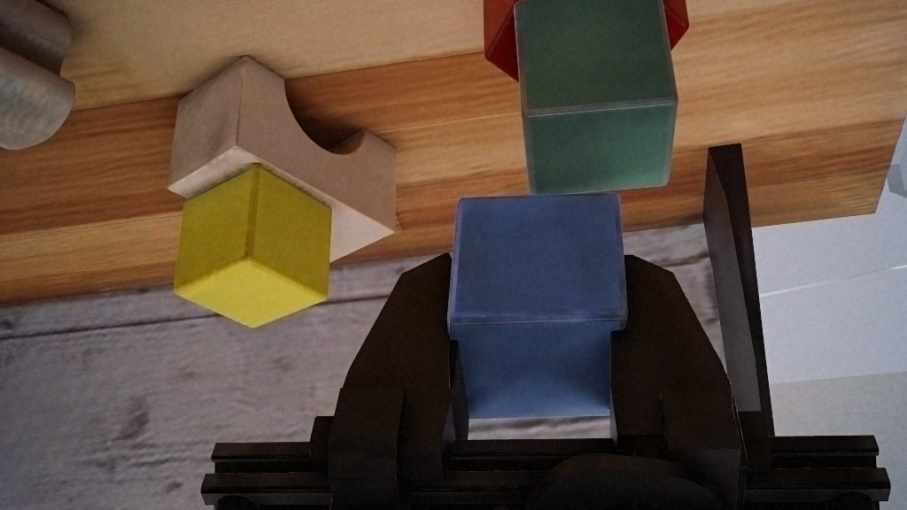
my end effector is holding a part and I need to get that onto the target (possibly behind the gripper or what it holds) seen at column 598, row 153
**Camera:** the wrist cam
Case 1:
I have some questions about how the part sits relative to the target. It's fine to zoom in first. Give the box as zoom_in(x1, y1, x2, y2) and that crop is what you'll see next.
zoom_in(240, 10, 730, 500)
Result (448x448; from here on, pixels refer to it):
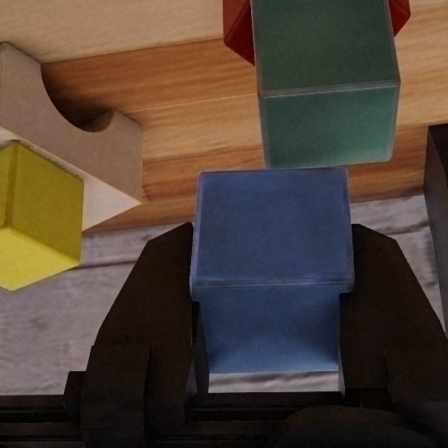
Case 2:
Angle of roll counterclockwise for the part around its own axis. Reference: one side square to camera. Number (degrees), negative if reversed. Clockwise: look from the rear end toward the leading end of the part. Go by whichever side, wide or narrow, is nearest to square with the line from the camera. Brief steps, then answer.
Across its leading end, its midline runs from (200, 219) to (342, 214)
Square to the camera, that would run from (201, 222) to (342, 211)
So it's rolled about 4° clockwise
=> -4
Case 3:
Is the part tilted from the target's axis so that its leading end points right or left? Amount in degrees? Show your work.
Leading end at (271, 216)
20 mm back along its center line: (277, 292)
If it were straight, that would be at (277, 305)
The difference has a component of 1.1 px right
At about 5.17 px/mm, that's 1.1 / 5.17 = 0.2 mm
Its rear end leans asin(0.2 / 20) = 1° that way, so its leading end points left
=> 1 deg left
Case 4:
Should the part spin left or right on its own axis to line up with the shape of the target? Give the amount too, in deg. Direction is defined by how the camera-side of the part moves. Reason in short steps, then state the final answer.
Across its leading end, its midline runs from (200, 219) to (342, 214)
Matched to the target, that would run from (200, 221) to (342, 212)
So it's rolled about 3° right
=> 3 deg left
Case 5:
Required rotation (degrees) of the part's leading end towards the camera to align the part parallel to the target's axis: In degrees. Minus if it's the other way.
14
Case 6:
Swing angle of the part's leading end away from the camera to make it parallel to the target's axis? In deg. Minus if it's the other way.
-14
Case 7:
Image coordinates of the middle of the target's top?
(328, 131)
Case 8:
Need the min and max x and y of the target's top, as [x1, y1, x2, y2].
[257, 84, 403, 172]
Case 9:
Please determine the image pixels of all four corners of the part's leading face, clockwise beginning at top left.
(197, 168), (347, 163), (337, 260), (203, 264)
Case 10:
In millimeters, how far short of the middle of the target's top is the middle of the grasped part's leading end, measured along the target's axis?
19.7 mm
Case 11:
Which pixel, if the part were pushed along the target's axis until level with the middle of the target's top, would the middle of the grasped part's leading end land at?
(265, 137)
